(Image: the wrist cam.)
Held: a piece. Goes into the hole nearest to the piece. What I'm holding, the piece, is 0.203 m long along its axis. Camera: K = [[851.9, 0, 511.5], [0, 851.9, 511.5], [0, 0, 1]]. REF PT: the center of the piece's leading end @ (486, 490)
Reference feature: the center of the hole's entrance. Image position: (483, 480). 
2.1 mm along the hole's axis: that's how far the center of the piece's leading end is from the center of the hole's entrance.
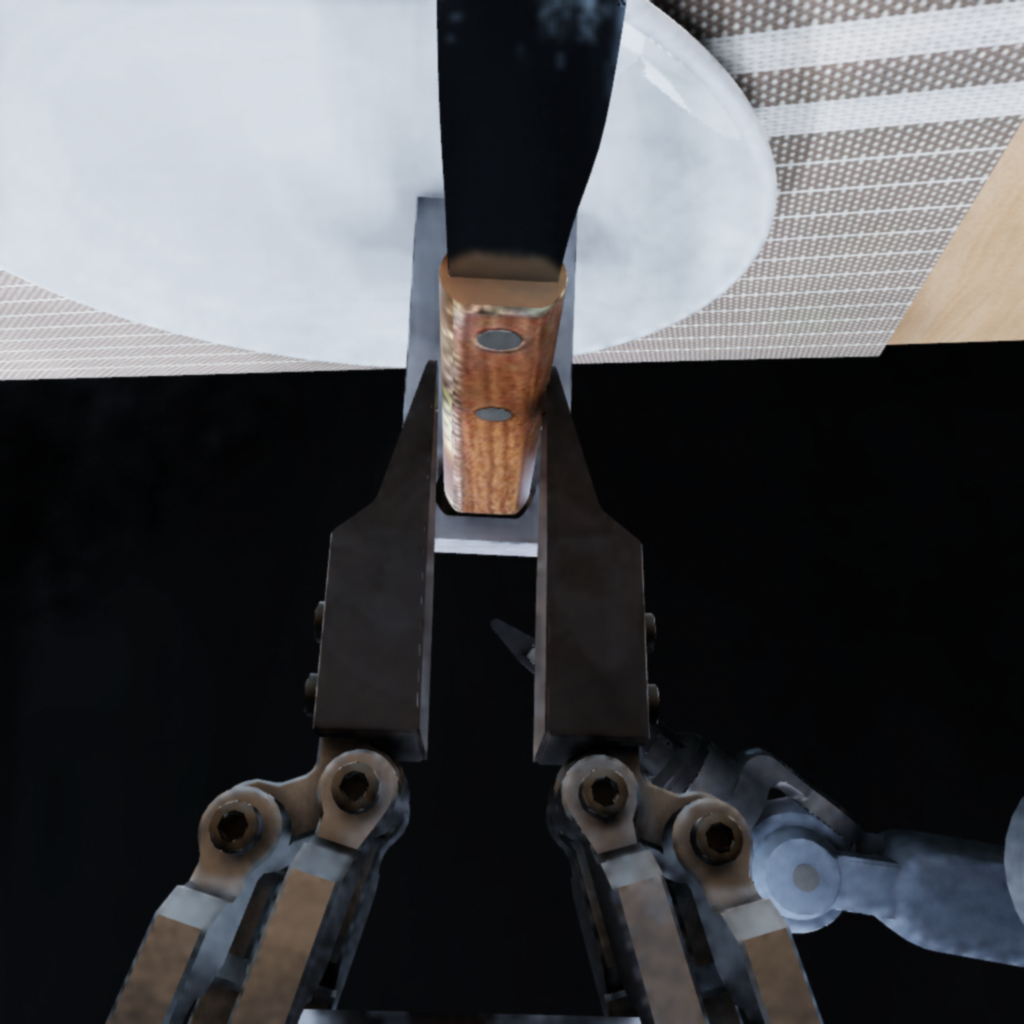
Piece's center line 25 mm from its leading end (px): (489, 457)
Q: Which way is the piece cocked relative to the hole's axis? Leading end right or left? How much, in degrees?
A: 0.8° right
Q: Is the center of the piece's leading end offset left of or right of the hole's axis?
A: Right
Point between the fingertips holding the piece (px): (495, 363)
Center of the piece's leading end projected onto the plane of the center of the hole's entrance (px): (486, 491)
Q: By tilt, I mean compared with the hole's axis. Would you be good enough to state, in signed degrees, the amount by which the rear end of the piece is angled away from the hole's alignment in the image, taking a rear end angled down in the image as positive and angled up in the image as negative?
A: -6.6°
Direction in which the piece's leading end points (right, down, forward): [-0.05, 0.24, 0.97]
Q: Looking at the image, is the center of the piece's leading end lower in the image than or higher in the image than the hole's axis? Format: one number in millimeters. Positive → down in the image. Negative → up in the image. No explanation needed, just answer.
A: +3
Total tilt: 6.6°
